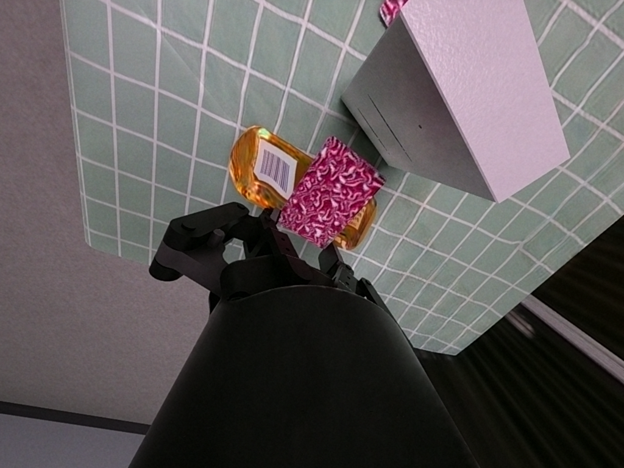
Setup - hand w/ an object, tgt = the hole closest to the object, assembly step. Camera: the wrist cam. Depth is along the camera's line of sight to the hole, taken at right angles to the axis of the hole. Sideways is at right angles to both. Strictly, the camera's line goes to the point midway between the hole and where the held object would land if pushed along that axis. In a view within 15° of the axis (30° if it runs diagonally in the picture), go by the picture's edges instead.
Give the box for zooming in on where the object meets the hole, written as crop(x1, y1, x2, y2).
crop(220, 10, 470, 260)
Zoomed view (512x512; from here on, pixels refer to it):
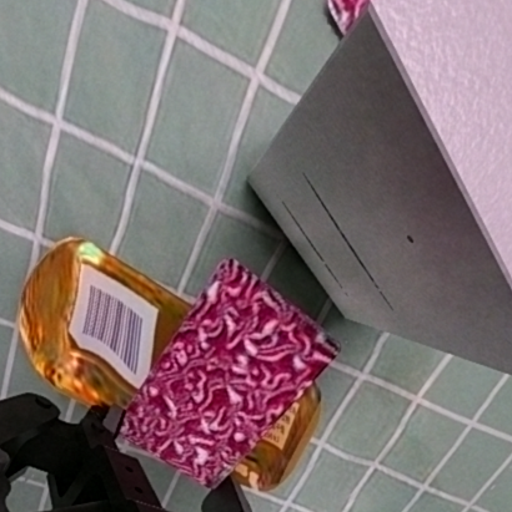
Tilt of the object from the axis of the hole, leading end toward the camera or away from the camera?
toward
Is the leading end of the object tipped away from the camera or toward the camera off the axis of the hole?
toward
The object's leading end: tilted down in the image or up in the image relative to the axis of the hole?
up
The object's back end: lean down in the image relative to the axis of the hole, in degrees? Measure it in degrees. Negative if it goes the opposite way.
11
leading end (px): (288, 301)
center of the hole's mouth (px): (349, 245)
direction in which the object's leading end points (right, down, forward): [0.55, -0.69, -0.47]
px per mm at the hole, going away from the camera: 1.0
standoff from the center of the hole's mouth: 25.7 mm
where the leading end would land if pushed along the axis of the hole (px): (348, 247)
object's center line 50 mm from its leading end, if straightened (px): (188, 391)
